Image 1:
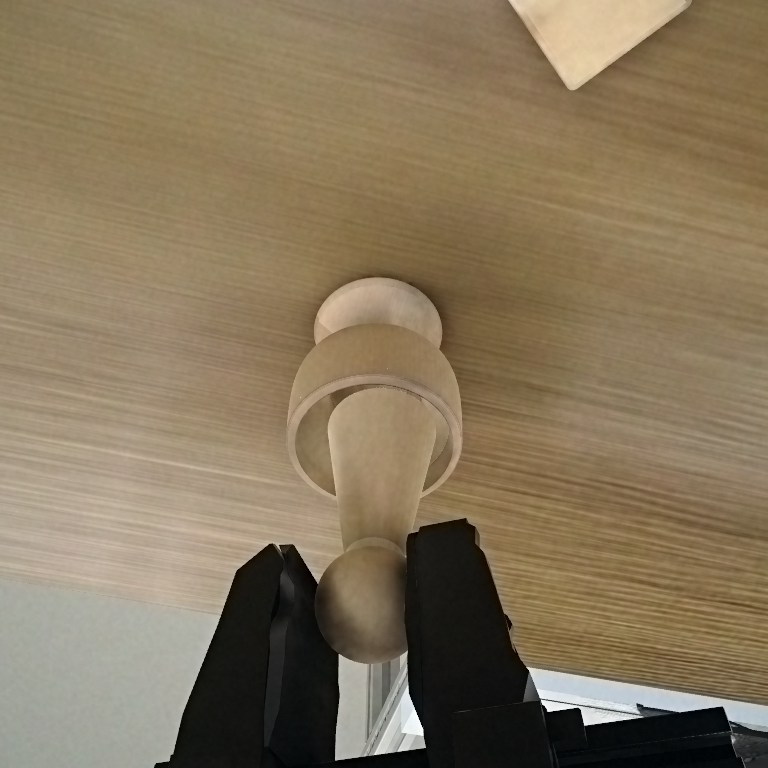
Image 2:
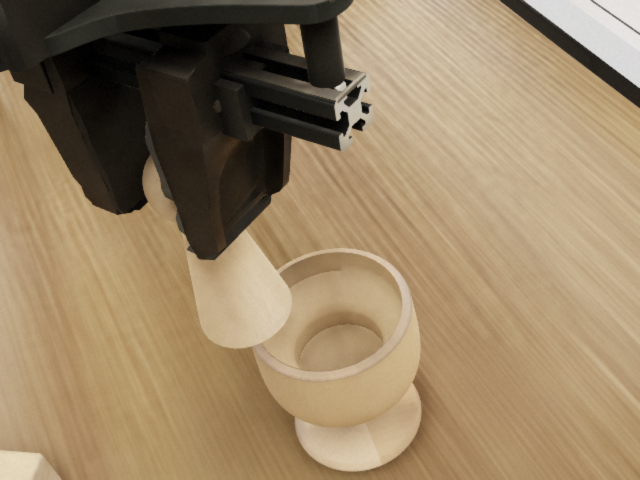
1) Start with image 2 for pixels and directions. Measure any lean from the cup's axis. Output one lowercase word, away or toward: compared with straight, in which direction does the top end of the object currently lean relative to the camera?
toward
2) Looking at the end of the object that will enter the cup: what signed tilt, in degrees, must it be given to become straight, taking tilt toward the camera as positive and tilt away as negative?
2°
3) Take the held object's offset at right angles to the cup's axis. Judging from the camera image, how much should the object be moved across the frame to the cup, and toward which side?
21.1 mm toward the right
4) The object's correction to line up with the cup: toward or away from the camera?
Away
